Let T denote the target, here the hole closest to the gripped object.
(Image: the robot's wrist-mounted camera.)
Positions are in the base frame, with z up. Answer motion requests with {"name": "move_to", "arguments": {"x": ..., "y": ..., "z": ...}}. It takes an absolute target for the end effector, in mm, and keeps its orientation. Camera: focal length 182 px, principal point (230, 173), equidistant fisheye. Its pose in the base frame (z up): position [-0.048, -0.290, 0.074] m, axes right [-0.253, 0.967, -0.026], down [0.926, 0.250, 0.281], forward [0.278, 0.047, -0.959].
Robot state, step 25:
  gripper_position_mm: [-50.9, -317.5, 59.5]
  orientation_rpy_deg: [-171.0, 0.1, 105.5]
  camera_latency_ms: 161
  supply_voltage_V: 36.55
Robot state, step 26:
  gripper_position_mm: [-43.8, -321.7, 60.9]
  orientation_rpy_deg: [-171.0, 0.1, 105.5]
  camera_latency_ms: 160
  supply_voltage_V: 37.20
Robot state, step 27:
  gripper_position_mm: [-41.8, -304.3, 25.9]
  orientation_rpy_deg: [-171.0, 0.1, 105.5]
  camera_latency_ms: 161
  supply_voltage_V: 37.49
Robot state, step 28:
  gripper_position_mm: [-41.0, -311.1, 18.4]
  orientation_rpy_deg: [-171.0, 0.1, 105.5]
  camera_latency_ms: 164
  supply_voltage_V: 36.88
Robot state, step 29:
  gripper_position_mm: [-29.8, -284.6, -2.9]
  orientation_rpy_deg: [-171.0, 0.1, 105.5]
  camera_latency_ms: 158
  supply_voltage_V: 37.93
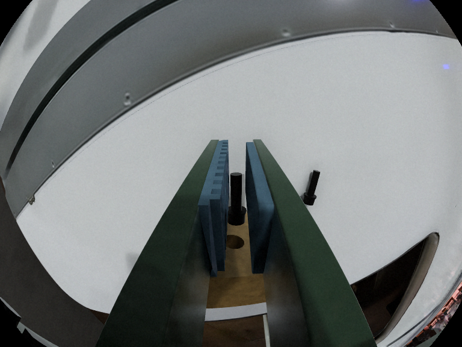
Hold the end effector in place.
{"name": "move_to", "arguments": {"x": -29.8, "y": -284.6, "z": -2.9}}

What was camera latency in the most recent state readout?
158 ms
